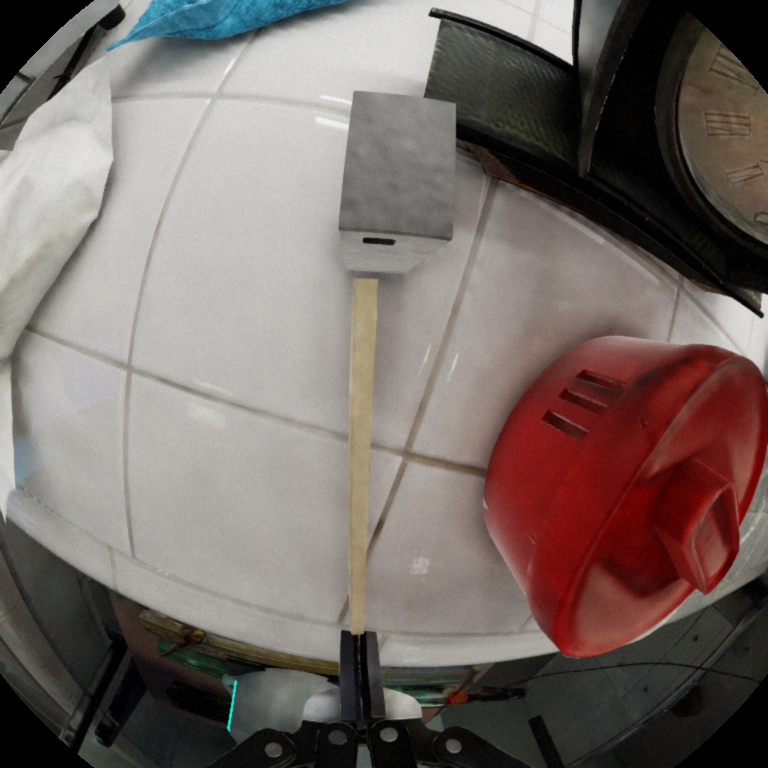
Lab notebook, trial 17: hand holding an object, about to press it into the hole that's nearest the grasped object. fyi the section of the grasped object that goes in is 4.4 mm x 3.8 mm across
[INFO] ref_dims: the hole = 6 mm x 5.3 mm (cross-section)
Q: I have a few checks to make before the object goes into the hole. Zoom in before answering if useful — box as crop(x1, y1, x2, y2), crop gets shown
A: crop(290, 190, 520, 420)
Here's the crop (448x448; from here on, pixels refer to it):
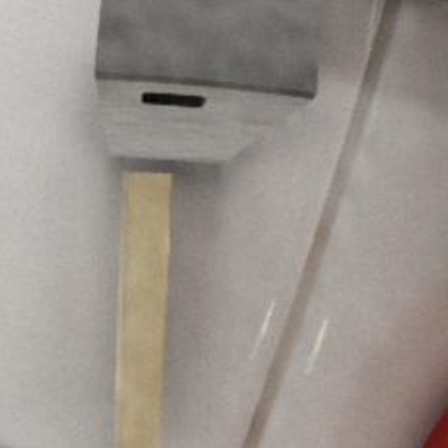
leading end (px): (147, 172)
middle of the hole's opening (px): (173, 100)
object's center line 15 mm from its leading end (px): (140, 321)
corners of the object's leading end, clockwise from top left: (121, 171), (165, 173), (174, 174), (128, 172)
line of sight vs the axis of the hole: 78 degrees
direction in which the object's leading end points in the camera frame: [0.06, -0.94, -0.33]
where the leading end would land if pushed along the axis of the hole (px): (152, 104)
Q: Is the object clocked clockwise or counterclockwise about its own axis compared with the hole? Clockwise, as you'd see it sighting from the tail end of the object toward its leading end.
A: clockwise
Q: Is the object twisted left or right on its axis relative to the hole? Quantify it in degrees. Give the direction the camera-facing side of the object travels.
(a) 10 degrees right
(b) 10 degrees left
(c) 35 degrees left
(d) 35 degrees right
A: a
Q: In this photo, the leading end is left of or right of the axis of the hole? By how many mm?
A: 2 mm left
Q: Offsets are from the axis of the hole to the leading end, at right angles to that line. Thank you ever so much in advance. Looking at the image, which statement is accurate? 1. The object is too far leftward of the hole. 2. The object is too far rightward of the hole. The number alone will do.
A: 1
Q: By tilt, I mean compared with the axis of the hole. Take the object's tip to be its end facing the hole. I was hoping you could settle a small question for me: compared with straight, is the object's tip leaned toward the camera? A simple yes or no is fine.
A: Yes
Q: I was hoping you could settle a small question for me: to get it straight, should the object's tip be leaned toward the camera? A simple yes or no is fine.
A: No
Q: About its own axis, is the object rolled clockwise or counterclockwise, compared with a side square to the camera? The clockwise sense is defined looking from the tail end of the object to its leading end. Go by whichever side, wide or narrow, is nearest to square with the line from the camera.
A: clockwise
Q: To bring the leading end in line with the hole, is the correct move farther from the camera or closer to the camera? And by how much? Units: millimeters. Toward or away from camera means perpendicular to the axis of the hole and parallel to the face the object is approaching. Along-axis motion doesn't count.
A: 2 mm closer
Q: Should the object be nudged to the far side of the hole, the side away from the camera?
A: No
